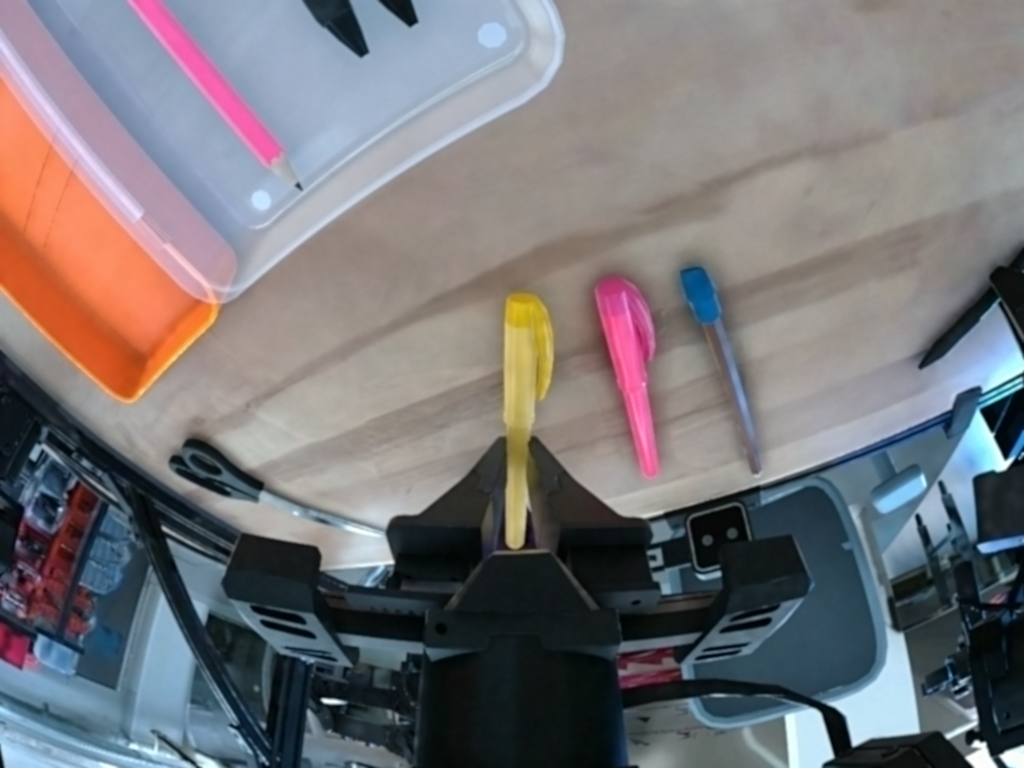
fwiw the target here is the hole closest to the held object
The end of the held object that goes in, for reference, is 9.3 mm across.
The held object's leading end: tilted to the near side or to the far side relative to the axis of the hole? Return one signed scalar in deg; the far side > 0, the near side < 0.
-15.0
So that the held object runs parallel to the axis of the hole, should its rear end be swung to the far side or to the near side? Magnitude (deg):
Near side, 15.0 degrees
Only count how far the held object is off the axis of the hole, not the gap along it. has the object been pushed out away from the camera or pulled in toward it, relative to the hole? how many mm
pulled in toward the camera, 6 mm
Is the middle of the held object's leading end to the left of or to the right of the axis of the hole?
Left
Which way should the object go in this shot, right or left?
It should go right.
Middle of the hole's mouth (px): [520, 533]
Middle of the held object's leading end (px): [515, 542]
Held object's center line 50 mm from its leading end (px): [517, 476]
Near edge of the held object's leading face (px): [514, 549]
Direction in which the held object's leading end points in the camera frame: [-0.02, 0.84, 0.54]
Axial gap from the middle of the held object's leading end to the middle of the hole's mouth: 1 mm
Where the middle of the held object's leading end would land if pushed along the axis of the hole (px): [514, 543]
